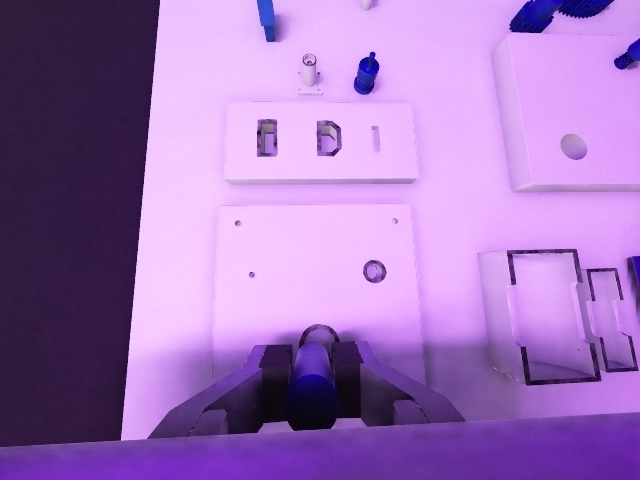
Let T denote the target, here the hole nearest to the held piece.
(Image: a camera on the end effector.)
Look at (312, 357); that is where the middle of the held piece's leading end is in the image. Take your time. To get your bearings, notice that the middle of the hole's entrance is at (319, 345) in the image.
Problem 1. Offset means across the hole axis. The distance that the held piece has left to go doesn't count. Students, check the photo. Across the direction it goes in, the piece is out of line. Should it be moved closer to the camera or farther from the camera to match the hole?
Closer
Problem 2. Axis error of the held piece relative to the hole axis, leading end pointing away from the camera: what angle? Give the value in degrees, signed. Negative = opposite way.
7.4
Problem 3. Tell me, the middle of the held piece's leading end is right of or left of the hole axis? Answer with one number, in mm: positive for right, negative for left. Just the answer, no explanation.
-4.2
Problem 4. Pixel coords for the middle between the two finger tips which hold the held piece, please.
(312, 358)
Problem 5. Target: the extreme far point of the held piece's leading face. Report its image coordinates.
(313, 374)
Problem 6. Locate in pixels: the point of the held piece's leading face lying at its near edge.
(311, 340)
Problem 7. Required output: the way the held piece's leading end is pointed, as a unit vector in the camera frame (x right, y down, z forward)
[-0.03, 0.26, 0.97]
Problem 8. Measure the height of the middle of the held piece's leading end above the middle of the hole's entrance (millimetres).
3.1 mm
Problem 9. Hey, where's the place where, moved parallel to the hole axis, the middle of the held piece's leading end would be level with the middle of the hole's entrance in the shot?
(312, 355)
